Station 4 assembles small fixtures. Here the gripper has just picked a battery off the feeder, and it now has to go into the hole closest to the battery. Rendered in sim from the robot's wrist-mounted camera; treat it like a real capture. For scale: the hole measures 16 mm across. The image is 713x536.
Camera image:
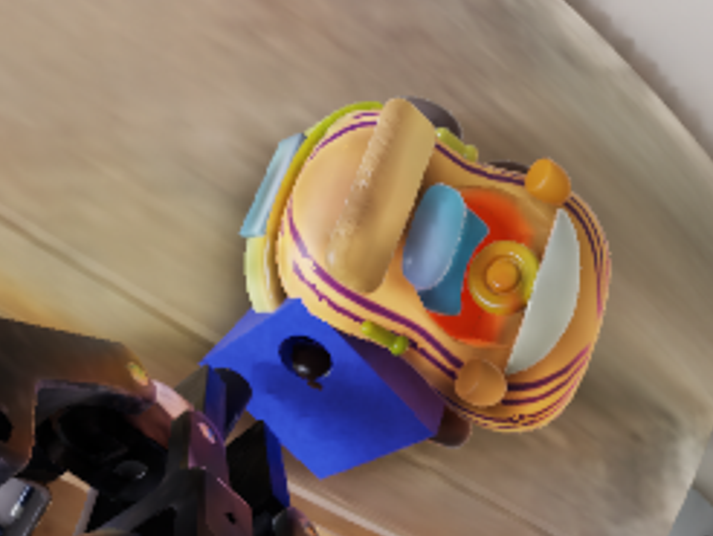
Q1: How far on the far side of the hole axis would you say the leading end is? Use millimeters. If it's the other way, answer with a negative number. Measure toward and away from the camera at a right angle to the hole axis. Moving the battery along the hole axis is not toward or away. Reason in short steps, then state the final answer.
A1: Leading end at (230, 385), hole at (305, 358)
Gap along the axis ≈ 11.8 mm
Pushed straight in, it lands at (247, 359)
Its miss has a component of 30.8 px further from the camera
Scale that way ≈ 2.39 px/mm
Offset = 30.8 / 2.39 = 12.9 mm
Answer: 12.9
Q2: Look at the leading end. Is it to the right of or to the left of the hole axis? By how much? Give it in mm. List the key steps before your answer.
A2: Leading end at (230, 385), hole at (305, 358)
Gap along the axis ≈ 11.8 mm
Pushed straight in, it lands at (247, 359)
Its miss has a component of 49.3 px to the left
Scale that way ≈ 3.49 px/mm
Offset = 49.3 / 3.49 = 14.1 mm
Answer: left, 14.1 mm
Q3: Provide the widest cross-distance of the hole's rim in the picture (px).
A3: 57 px
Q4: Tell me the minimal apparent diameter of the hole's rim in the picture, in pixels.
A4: 40 px
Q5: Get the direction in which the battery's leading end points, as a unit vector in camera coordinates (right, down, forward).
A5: [0.46, -0.53, 0.71]
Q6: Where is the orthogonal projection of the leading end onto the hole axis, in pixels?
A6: (290, 386)
